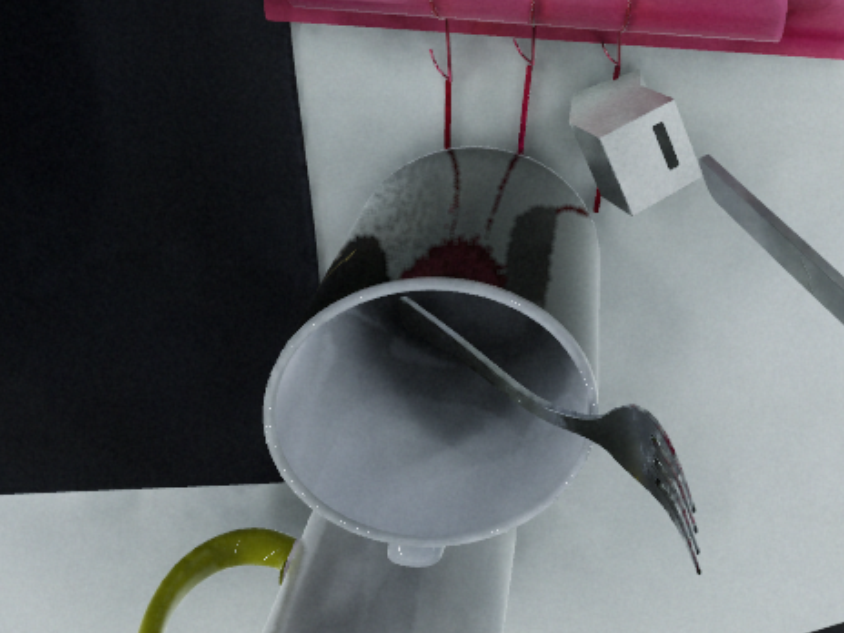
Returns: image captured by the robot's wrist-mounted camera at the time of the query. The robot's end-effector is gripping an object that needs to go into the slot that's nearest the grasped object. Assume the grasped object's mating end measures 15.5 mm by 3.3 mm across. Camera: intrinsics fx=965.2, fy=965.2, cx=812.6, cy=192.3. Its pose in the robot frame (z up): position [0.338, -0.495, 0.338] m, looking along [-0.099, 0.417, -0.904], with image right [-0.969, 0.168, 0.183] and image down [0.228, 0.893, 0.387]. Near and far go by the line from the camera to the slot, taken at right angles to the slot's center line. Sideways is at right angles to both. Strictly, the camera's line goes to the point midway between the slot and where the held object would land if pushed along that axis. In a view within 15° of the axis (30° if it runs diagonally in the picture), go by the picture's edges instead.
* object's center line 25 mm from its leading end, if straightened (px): (751, 196)

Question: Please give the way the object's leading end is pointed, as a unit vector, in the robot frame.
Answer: [0.27, -0.03, -0.96]
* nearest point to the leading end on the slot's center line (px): (713, 169)
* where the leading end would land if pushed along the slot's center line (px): (661, 150)

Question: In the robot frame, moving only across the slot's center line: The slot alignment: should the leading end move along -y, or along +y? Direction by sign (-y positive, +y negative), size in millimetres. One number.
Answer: 0.8

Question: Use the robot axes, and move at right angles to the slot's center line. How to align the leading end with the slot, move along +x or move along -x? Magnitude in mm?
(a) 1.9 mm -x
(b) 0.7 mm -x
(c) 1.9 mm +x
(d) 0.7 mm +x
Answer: a
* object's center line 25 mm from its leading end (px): (740, 203)
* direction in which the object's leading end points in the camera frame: [-0.44, -0.34, 0.83]
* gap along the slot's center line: 30.8 mm

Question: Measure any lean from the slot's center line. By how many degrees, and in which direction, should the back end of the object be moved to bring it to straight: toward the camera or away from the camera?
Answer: 5.1°, away from the camera

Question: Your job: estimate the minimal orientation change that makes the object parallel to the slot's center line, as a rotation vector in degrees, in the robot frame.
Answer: [2, -9, 1]
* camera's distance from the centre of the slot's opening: 31.2 cm
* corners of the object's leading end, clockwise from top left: (696, 157), (706, 153), (719, 189), (709, 194)

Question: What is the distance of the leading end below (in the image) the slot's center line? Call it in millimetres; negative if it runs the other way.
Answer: 2.0

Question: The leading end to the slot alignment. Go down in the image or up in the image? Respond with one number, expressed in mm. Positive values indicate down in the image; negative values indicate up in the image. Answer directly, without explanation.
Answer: -2.0
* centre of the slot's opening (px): (666, 146)

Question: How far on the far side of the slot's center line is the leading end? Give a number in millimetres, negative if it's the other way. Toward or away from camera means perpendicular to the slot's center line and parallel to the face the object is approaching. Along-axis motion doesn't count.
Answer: -0.9

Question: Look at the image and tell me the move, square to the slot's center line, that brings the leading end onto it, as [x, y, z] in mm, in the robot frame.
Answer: [-1.9, -0.8, -0.8]
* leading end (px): (707, 174)
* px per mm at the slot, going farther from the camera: 2.8

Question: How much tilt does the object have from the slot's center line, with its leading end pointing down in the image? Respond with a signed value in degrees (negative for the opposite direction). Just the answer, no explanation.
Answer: -7.5

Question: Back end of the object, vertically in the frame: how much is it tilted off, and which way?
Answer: 7.5°, down
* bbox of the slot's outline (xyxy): [651, 120, 680, 171]
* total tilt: 9.0°
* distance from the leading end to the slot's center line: 2.2 mm
